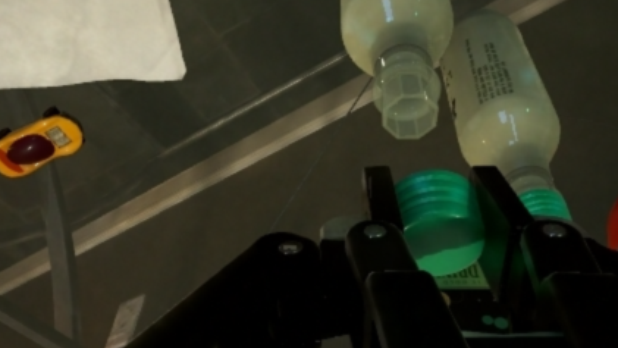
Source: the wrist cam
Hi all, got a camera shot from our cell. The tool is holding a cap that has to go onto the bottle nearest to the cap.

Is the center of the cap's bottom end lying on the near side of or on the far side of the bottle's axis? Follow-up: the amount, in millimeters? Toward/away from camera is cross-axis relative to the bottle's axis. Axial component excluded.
near side, 6.6 mm

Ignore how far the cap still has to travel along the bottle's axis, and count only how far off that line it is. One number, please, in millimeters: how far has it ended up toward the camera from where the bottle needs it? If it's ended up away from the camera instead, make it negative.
+6.6 mm

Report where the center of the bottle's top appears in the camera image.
(410, 117)

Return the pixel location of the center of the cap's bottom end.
(429, 201)

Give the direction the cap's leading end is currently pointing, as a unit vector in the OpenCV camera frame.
[0.02, -0.71, 0.71]

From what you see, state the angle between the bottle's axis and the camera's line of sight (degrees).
36 degrees

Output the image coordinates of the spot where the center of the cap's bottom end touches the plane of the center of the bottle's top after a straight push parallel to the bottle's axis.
(413, 100)

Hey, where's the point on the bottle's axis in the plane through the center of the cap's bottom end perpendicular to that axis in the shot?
(425, 219)

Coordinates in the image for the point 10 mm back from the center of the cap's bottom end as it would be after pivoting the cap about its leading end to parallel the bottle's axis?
(433, 227)
